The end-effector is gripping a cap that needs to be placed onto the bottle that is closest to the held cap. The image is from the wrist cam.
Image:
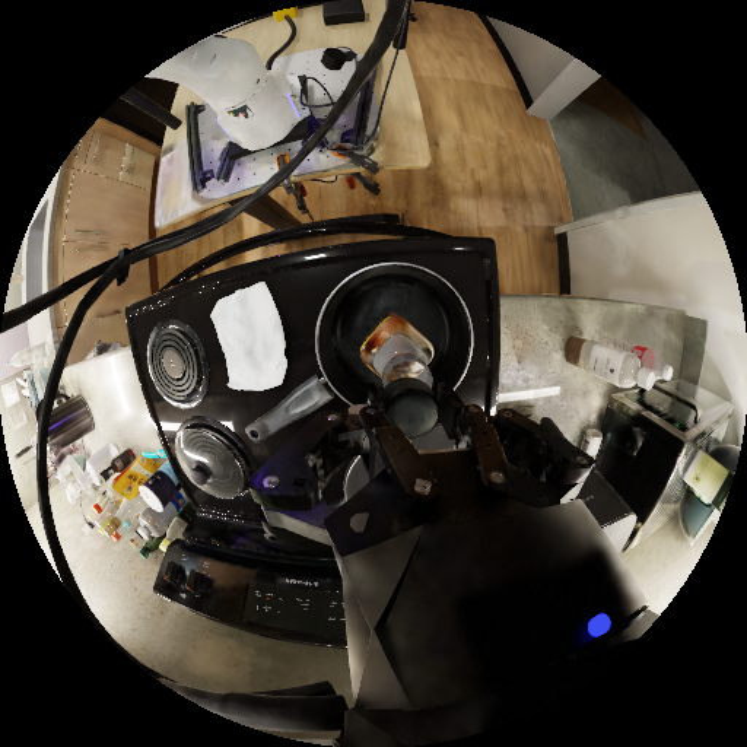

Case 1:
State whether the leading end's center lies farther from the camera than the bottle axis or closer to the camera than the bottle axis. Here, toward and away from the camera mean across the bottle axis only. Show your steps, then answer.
Leading end at [407, 402], bottle at [408, 382]
Gap along the axis ≈ 4.7 mm
Pushed straight on, it lands at [406, 399]
Its miss has a component of 15.4 px farther from the camera
Scale that way ≈ 1.33 px/mm
Offset = 15.4 / 1.33 = 11.6 mm
Answer: farther

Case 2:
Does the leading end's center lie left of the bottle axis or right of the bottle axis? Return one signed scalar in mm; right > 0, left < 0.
-4.5

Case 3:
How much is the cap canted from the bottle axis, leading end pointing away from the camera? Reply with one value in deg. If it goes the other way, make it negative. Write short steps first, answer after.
Leading end at [407, 402]
10 mm back along its center line: [409, 409]
If it were straight, that would be at [408, 408]
The difference has a component of 1.2 px farther from the camera
At about 1.37 px/mm, that's 1.2 / 1.37 = 0.9 mm
Its tail end leans asin(0.9 / 10) = 5° that way, so its leading end points closer to the camera
Answer: -5
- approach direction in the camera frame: [0.02, -0.29, 0.96]
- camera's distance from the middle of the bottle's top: 17.9 cm
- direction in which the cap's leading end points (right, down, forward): [-0.01, -0.37, 0.93]
